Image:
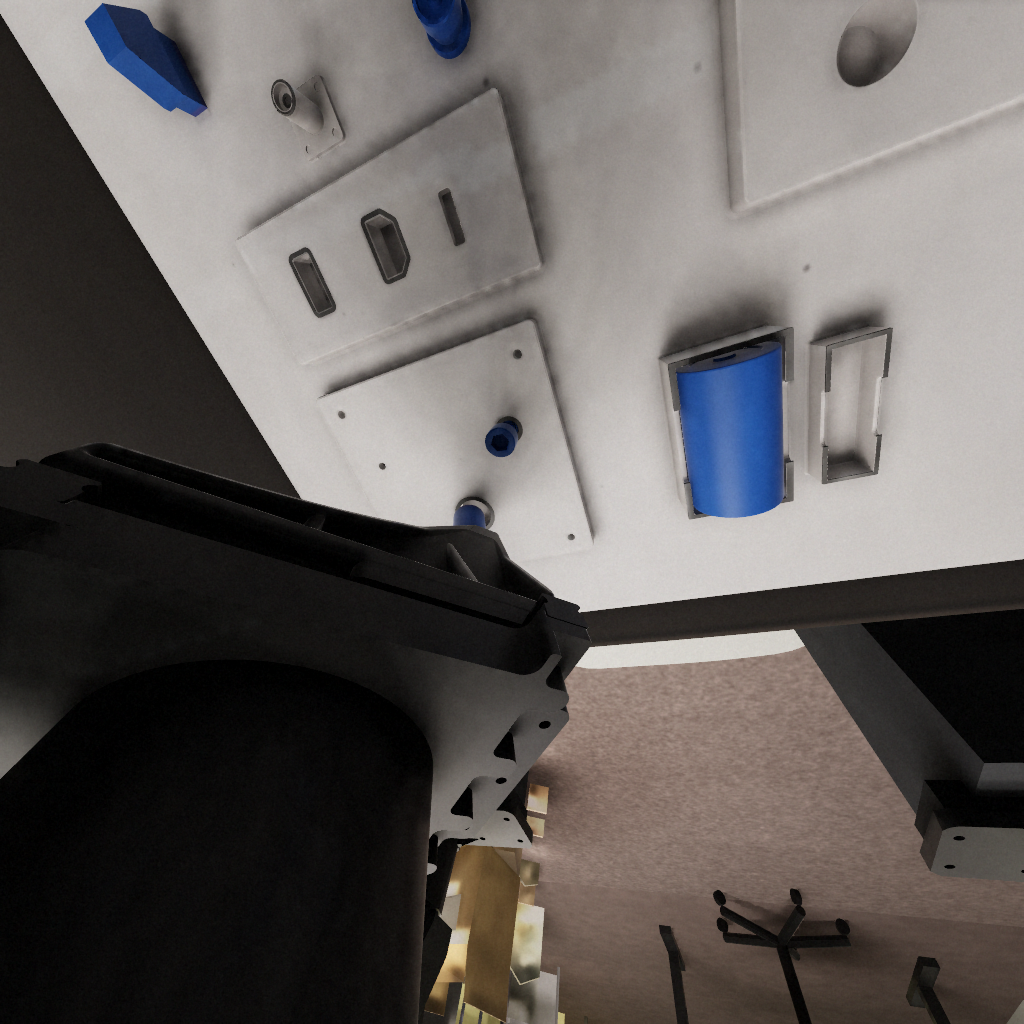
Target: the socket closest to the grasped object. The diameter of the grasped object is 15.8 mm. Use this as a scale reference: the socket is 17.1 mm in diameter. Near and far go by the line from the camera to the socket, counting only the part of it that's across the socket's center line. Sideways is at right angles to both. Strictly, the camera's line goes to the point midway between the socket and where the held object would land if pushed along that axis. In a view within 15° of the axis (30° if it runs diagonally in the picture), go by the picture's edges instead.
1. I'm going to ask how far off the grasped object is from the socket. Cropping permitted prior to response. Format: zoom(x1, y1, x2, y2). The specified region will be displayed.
zoom(410, 470, 510, 570)
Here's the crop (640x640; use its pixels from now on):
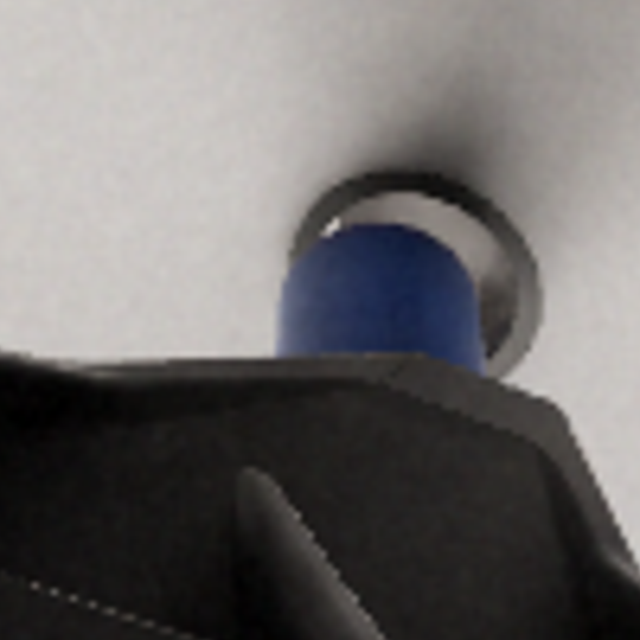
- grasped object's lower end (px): [378, 309]
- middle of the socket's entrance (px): [415, 287]
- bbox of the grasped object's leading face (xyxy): [277, 219, 477, 396]
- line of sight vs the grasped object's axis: 27°
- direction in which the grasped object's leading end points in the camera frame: [-0.12, -0.44, 0.89]
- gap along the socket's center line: 5 mm
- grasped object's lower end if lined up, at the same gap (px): [399, 316]
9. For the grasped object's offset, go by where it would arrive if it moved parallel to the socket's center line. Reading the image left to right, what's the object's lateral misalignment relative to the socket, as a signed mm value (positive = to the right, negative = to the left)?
-2 mm
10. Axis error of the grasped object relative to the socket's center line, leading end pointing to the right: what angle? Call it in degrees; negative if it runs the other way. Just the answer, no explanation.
-14
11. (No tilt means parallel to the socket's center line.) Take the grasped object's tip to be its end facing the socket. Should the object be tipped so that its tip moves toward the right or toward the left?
Its tip should move toward the right.
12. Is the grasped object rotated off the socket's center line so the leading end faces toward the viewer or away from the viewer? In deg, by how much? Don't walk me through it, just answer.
away, 10°
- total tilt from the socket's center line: 17°
